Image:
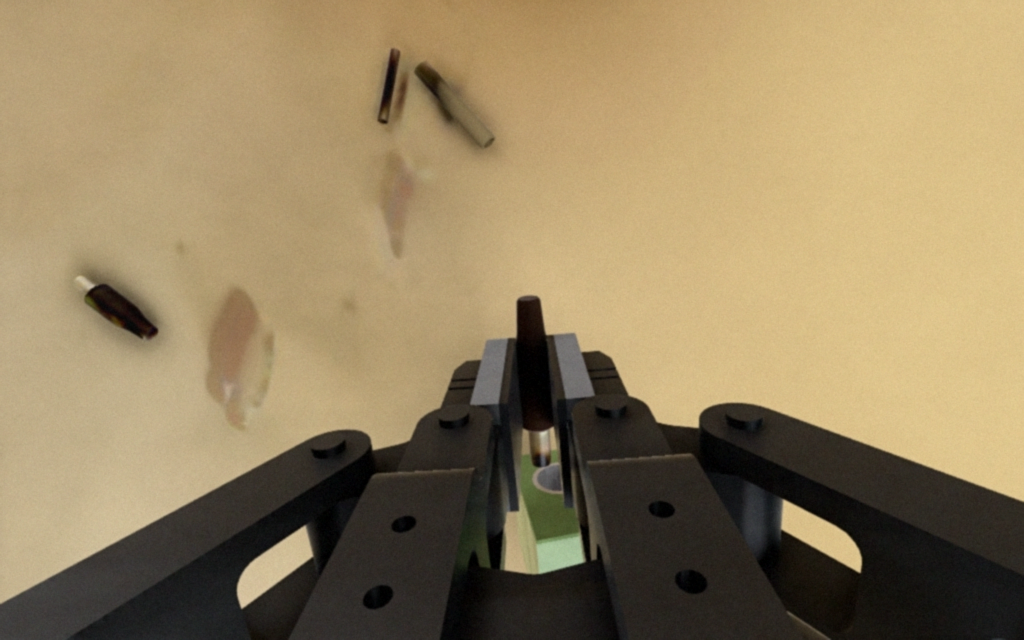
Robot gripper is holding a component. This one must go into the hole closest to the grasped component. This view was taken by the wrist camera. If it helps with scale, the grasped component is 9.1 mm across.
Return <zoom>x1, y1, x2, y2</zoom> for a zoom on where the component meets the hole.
<zoom>430, 320, 630, 520</zoom>
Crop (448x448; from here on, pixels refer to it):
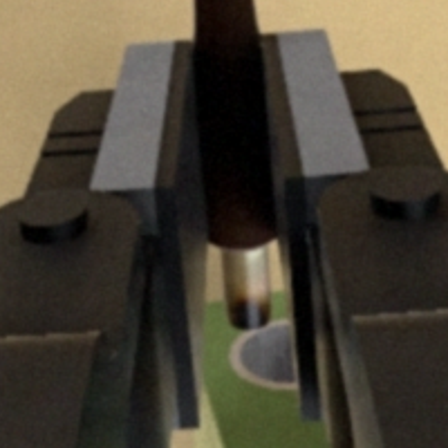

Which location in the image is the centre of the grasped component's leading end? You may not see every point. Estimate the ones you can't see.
(249, 318)

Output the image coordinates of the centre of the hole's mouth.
(287, 352)

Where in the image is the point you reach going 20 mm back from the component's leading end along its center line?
(236, 157)

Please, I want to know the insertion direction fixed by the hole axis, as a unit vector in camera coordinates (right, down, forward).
[0.09, 0.95, 0.30]

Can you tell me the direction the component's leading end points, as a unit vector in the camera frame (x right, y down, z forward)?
[0.09, 0.95, 0.30]

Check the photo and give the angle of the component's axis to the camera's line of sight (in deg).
57.3°

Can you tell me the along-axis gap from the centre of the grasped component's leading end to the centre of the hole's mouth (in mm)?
6 mm

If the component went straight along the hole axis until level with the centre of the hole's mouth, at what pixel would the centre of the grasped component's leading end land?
(253, 364)

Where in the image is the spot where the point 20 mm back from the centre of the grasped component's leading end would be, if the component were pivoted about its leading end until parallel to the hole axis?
(236, 157)

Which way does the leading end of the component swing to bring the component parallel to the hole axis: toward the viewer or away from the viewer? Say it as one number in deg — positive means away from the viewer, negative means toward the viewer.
0.2

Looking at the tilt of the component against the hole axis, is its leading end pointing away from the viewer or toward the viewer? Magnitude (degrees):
toward, 0.2°

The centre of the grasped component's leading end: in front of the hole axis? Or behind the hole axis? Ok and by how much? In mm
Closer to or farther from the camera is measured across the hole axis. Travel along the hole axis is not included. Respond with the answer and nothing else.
in front, 2 mm

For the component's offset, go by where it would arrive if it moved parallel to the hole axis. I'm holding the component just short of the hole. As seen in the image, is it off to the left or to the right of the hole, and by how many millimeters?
To the left, 4 mm
